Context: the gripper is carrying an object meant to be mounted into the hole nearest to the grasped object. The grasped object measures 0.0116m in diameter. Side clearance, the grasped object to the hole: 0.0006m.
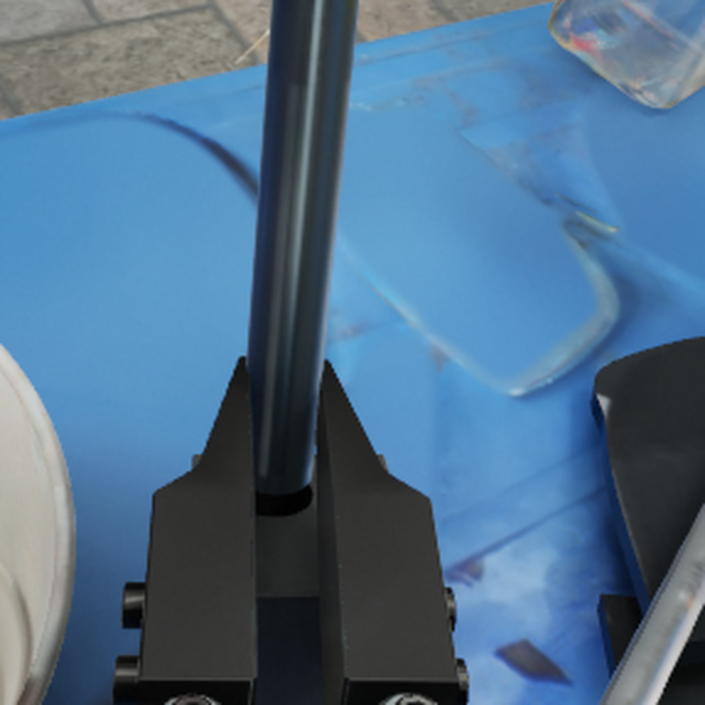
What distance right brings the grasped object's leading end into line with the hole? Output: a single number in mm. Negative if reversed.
0

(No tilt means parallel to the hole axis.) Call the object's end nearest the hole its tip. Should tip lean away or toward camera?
toward

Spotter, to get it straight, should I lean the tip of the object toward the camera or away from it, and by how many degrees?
Toward the camera, 6°
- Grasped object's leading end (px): x=275, y=470
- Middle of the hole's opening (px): x=272, y=492
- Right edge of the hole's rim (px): x=313, y=495
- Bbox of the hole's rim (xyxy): [230, 469, 313, 517]
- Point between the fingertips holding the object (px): x=281, y=356
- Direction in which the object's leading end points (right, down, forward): [-0.08, 0.90, 0.42]
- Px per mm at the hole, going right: 6.4
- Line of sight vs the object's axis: 51°
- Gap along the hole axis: 3 mm
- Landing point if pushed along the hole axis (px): x=274, y=484
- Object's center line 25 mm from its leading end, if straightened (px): x=287, y=325
